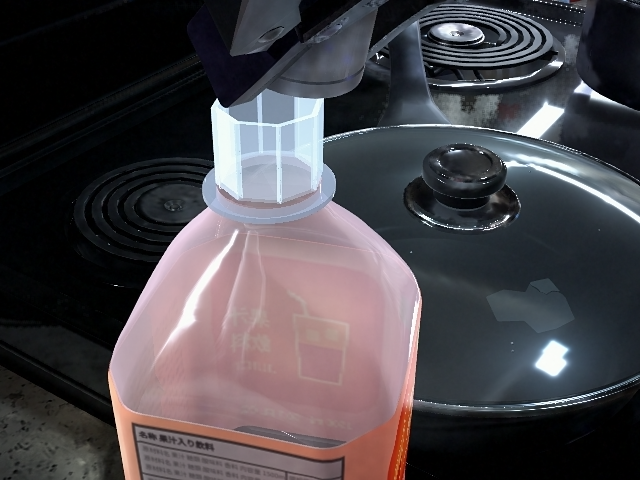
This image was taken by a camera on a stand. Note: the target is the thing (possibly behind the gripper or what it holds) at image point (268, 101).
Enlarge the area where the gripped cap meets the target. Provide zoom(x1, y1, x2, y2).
zoom(180, 0, 470, 290)
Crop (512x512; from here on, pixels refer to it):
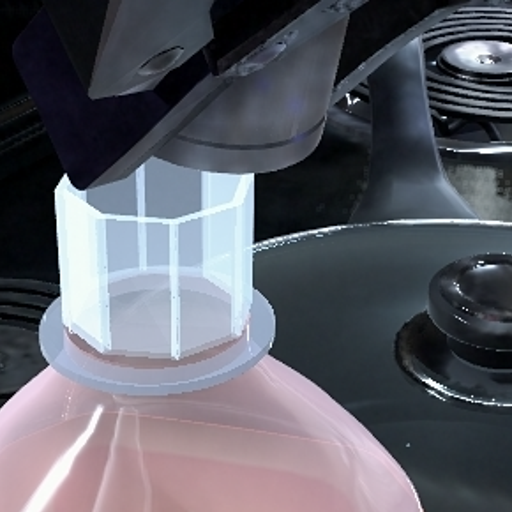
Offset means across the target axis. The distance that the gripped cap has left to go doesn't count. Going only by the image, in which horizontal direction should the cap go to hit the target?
Leftward
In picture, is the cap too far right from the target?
Yes
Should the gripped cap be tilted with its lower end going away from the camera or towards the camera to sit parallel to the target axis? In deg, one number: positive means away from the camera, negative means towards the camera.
-10
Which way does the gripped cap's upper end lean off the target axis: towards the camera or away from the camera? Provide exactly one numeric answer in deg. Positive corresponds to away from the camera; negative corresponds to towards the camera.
-10
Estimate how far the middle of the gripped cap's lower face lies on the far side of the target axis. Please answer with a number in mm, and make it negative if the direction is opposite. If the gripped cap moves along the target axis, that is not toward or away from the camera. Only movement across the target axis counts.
9
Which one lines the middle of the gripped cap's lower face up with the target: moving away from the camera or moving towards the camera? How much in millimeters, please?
towards, 9 mm
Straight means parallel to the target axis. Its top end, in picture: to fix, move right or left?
left
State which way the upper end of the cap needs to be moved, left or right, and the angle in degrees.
Left, 10 degrees
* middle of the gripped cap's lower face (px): (209, 109)
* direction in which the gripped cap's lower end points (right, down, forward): [-0.20, 0.71, 0.68]
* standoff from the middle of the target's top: 6 mm
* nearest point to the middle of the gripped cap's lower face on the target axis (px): (154, 137)
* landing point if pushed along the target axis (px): (208, 151)
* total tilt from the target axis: 14 degrees
